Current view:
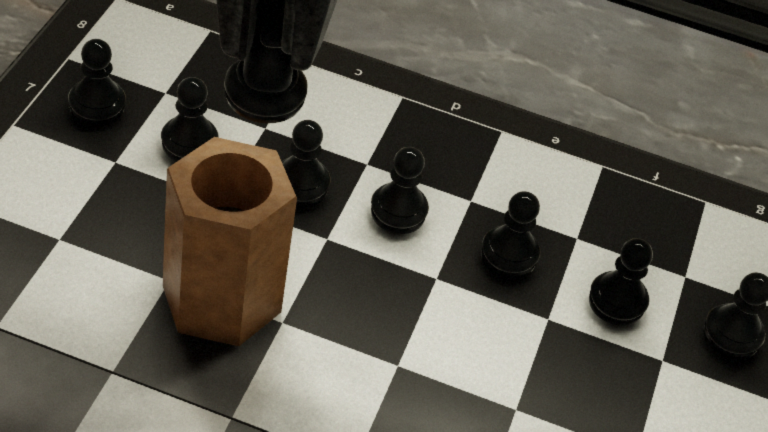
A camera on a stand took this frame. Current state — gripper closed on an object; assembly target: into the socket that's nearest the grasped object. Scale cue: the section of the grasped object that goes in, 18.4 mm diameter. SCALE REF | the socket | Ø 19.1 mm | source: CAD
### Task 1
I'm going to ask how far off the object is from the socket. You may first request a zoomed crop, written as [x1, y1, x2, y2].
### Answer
[110, 0, 410, 300]
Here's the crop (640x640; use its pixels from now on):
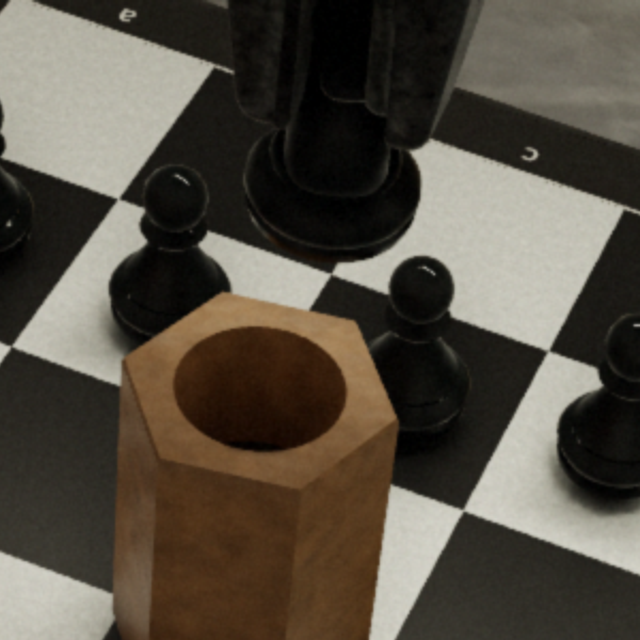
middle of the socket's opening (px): x=260, y=387
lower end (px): x=329, y=209
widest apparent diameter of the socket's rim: 174 px
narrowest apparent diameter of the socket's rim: 124 px
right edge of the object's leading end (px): x=414, y=219
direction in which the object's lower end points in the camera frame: [-0.15, 0.68, 0.72]
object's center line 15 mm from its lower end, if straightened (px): x=341, y=101
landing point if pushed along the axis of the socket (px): x=312, y=378
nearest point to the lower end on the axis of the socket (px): x=275, y=218

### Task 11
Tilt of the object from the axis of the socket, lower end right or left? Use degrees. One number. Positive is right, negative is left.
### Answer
-1

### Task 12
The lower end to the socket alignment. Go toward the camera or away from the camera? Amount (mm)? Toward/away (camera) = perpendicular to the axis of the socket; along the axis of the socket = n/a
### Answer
toward, 2 mm

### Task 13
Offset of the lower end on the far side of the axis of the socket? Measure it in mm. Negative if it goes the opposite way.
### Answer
2

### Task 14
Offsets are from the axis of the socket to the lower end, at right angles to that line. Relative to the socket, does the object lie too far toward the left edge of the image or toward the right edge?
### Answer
It lies too far toward the right edge.
